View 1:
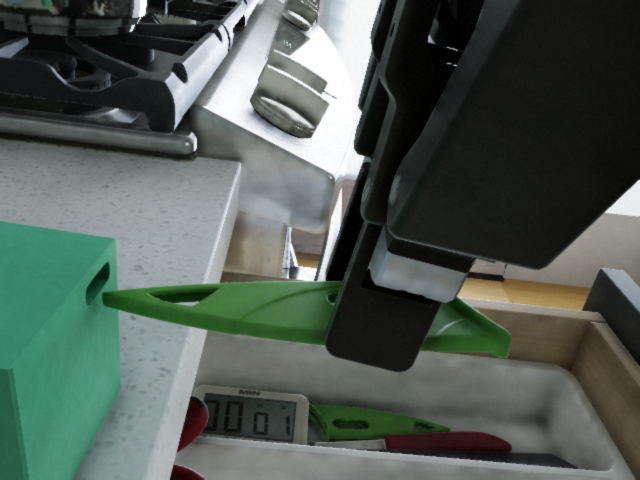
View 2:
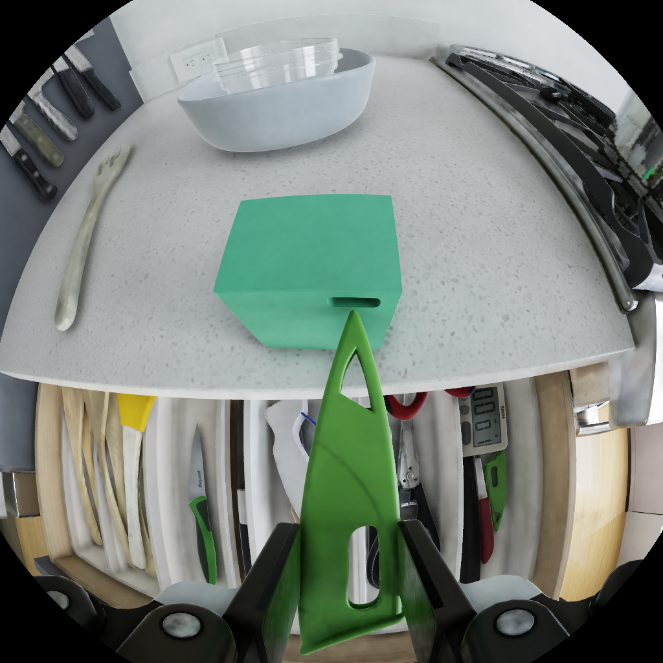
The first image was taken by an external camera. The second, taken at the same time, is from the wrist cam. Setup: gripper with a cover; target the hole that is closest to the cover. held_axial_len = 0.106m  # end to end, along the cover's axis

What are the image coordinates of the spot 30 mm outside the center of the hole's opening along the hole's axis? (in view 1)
(210, 300)
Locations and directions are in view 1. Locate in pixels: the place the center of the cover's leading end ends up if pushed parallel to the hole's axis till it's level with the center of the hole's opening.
(99, 298)
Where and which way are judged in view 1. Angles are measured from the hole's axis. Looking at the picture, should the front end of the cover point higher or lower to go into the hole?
higher
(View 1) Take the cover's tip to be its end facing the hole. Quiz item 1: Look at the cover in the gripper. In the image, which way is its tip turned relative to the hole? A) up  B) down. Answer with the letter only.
B
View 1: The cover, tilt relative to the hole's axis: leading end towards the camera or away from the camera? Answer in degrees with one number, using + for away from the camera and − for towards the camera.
+4
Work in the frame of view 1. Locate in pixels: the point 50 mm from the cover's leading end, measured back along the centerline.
(288, 311)
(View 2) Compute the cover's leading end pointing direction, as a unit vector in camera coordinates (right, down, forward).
[0.06, -0.90, 0.44]
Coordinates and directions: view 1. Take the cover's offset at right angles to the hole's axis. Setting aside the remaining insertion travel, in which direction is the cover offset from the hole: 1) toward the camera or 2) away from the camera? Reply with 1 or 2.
2
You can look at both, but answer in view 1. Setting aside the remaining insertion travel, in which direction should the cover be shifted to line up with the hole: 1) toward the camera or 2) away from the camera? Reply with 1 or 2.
1
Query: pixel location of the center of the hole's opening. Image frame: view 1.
(98, 283)
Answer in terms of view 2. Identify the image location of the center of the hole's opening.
(353, 302)
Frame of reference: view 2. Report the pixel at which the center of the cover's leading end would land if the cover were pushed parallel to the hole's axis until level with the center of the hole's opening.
(353, 309)
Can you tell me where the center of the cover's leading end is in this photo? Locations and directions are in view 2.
(353, 313)
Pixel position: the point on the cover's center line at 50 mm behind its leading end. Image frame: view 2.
(347, 487)
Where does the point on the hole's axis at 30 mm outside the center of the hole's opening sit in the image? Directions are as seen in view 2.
(351, 408)
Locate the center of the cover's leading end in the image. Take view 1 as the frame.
(103, 298)
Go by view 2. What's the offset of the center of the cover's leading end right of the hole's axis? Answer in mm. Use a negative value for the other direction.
+0.1
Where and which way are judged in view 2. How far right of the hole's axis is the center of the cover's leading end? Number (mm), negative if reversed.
+0.1
